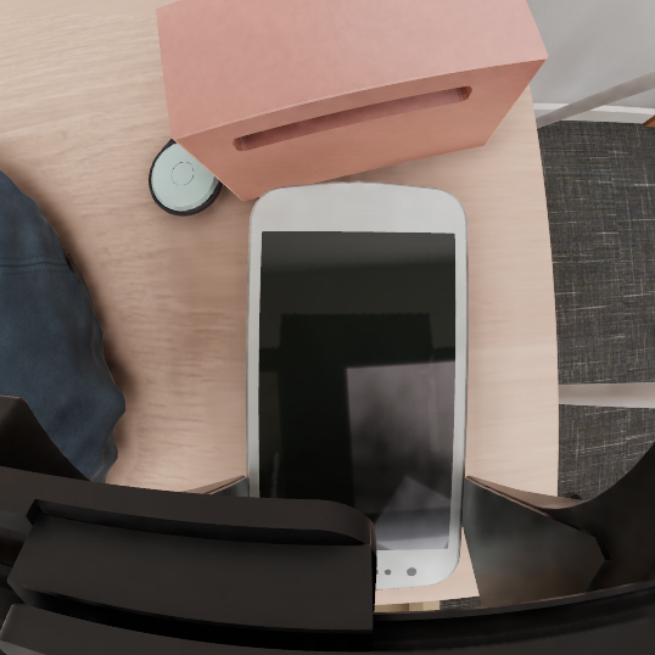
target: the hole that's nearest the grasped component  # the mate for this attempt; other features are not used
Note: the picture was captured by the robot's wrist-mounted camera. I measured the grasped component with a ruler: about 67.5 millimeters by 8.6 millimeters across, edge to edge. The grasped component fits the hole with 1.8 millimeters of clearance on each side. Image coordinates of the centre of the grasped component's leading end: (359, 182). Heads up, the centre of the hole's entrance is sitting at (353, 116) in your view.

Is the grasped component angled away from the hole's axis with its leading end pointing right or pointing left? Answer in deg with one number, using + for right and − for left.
13.8
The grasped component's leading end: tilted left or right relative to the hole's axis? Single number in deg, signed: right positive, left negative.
13.8
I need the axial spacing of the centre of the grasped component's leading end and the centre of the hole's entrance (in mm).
15 mm
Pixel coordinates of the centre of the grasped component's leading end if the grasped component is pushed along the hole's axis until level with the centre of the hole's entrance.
(348, 137)
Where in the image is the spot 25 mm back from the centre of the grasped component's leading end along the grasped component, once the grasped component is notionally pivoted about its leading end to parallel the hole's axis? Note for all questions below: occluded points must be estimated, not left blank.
(378, 259)
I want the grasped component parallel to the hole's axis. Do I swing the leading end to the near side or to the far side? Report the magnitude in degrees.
near side, 3.3°
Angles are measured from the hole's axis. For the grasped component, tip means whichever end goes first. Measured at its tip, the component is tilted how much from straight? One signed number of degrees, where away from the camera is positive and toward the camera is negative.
+3.3°
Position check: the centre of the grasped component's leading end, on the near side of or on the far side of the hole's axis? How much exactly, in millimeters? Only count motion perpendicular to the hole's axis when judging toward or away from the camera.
far side, 17 mm
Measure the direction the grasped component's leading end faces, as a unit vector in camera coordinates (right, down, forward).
[0.01, -1.00, 0.09]
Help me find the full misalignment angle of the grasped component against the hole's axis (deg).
14.2°
